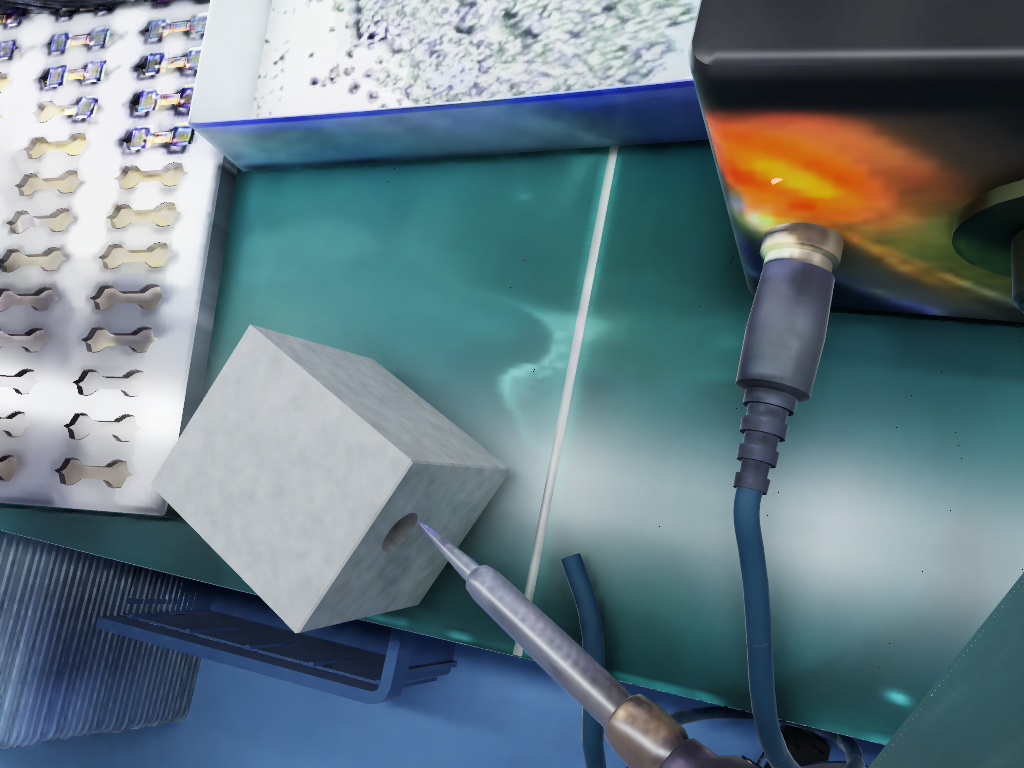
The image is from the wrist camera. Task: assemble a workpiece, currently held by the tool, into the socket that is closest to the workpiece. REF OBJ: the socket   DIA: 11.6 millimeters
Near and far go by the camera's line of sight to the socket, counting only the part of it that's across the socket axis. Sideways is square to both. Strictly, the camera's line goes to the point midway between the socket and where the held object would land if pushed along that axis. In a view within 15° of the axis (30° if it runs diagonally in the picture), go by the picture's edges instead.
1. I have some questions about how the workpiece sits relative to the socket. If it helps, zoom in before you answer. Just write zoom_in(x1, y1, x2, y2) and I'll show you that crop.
zoom_in(350, 450, 490, 590)
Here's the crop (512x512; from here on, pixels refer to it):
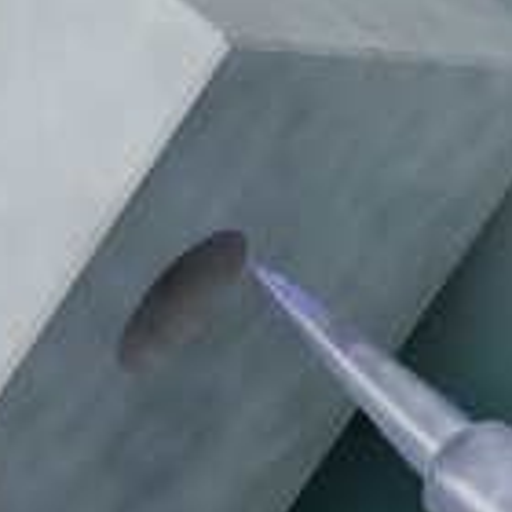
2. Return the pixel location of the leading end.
(251, 262)
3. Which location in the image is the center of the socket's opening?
(183, 300)
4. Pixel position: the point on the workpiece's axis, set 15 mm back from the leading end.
(395, 399)
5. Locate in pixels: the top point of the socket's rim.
(243, 232)
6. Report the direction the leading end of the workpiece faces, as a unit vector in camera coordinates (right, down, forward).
[-0.67, -0.48, 0.57]
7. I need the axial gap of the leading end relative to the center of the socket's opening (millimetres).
1.9 mm
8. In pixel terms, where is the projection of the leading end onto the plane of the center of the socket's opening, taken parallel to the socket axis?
(231, 244)
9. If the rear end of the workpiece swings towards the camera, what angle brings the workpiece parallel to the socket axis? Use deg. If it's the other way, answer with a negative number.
-12.3
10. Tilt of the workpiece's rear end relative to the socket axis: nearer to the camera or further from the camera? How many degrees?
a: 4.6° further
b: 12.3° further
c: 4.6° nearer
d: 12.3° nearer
d
